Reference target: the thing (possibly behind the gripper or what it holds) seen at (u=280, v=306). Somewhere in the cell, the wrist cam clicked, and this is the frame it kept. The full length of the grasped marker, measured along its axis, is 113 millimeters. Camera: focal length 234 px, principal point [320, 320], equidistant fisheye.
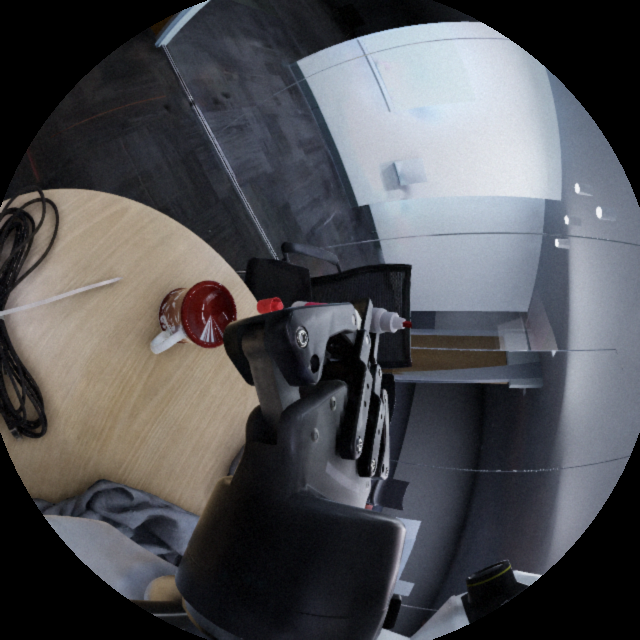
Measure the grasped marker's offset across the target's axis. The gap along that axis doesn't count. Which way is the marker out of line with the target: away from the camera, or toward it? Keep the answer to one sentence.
It is out of line toward the camera.
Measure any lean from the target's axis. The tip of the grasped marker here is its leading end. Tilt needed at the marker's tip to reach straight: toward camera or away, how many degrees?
Toward, 15.8°
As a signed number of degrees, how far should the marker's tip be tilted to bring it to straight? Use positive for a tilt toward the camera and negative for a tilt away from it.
+15.8°
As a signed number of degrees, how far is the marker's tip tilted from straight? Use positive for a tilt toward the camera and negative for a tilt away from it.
-15.8°
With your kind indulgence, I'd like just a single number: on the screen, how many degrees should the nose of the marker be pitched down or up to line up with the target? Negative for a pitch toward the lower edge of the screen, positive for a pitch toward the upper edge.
-4.9°
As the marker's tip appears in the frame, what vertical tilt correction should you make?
Tip tilted down
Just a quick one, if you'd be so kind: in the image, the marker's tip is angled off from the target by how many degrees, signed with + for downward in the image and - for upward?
-4.9°
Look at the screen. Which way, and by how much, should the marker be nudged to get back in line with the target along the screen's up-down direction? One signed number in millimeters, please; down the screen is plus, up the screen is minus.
-5.2 mm
